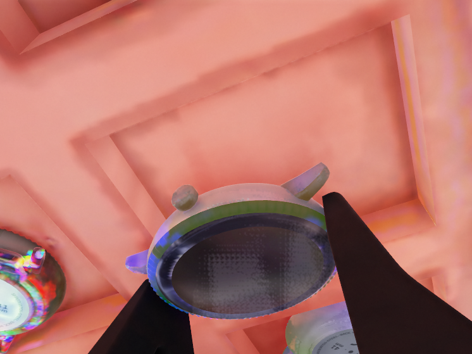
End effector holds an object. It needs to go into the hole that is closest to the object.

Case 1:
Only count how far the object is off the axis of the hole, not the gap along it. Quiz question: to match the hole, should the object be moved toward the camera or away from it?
Toward it

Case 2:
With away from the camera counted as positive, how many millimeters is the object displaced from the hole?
7.8 mm

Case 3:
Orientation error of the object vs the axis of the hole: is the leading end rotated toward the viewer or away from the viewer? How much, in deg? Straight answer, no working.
8° toward

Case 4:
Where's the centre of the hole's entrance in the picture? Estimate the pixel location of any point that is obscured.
[278, 188]

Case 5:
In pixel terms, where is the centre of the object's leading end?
[242, 235]

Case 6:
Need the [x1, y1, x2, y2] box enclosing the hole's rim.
[80, 12, 439, 298]

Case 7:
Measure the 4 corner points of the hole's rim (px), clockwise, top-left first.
[80, 143], [409, 12], [439, 225], [197, 298]

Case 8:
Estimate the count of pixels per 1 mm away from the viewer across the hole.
3.4

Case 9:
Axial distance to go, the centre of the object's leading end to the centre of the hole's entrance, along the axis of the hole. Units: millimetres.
5.6 mm

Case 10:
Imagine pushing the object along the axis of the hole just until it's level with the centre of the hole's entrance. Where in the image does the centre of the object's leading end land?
[241, 219]

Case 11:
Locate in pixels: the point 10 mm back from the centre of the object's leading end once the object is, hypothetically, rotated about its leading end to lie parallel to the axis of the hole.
[245, 268]
